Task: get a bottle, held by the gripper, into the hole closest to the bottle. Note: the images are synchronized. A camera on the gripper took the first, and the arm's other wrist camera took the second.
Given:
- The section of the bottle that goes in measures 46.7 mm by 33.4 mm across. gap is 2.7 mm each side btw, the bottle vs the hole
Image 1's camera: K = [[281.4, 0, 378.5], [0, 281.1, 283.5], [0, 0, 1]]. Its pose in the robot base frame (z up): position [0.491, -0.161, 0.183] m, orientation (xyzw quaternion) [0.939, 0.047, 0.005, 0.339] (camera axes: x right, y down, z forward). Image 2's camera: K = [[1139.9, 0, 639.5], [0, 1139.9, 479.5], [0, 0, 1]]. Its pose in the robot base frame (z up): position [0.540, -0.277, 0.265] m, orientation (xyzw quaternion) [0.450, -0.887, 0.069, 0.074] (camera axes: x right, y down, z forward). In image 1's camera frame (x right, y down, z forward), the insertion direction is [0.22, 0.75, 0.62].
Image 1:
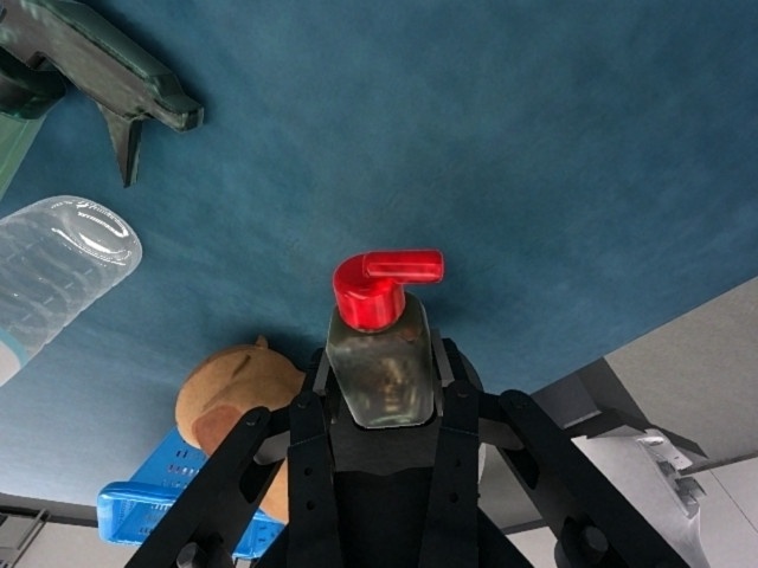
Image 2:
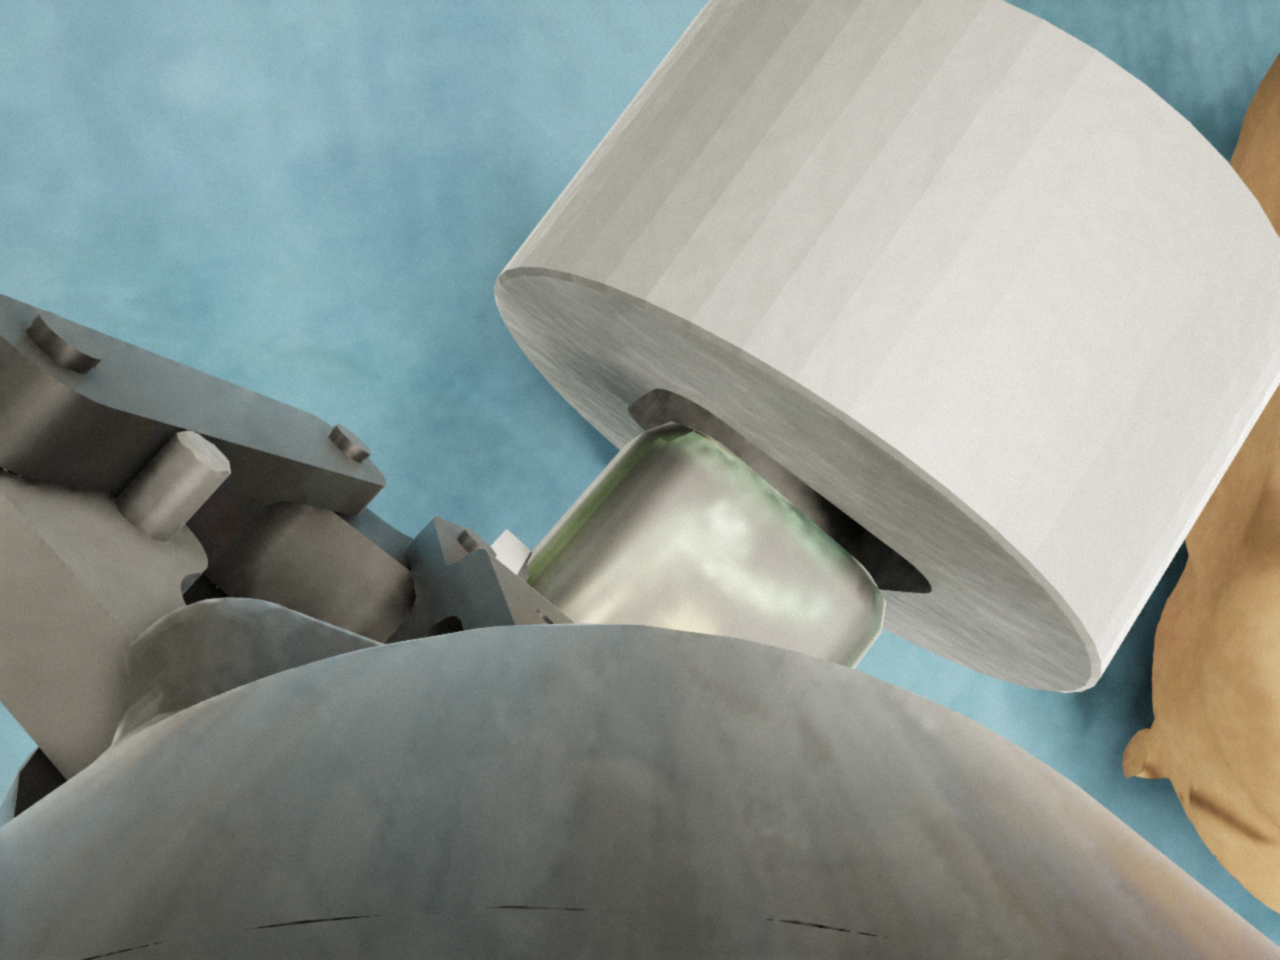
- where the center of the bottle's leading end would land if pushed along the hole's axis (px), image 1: (394, 402)
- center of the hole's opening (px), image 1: (393, 397)
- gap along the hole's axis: 3 mm
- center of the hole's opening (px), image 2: (772, 496)

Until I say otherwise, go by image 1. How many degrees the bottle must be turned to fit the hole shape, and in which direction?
2° clockwise

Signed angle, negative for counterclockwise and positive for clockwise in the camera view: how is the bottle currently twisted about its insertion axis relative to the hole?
-2°
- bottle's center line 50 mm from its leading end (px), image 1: (381, 348)
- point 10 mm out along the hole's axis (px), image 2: (737, 547)

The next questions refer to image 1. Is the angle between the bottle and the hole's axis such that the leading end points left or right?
left
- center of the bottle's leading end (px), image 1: (392, 400)
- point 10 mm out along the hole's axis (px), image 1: (390, 388)
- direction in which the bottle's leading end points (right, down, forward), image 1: [0.14, 0.77, 0.63]

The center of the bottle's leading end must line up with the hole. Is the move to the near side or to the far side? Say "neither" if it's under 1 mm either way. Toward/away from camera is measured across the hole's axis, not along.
far side
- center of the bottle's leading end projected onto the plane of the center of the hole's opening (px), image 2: (778, 493)
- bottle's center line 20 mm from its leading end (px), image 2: (685, 612)
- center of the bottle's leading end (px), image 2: (766, 511)
